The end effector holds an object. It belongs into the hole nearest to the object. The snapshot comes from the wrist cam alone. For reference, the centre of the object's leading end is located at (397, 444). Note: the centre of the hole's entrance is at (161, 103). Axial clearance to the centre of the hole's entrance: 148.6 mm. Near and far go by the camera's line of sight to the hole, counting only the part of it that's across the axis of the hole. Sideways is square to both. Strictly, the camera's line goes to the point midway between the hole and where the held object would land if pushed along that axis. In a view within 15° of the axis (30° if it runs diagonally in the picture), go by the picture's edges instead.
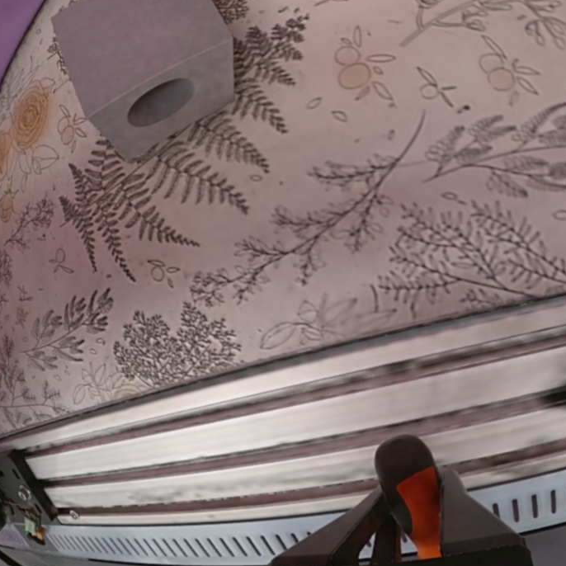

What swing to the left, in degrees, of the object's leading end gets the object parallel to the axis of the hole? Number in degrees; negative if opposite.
9
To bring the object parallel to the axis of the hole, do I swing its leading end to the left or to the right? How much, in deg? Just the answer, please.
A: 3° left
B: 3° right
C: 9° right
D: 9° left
D
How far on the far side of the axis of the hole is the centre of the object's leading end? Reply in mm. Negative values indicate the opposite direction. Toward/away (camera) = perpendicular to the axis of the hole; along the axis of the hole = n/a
-9.4
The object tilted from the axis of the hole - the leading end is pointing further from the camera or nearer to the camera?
nearer
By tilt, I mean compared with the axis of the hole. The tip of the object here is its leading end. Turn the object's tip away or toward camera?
away
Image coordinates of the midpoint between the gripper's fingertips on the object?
(420, 489)
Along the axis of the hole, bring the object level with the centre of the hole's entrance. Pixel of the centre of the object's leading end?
(185, 75)
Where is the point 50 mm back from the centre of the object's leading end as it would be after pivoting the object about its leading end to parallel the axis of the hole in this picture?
(452, 529)
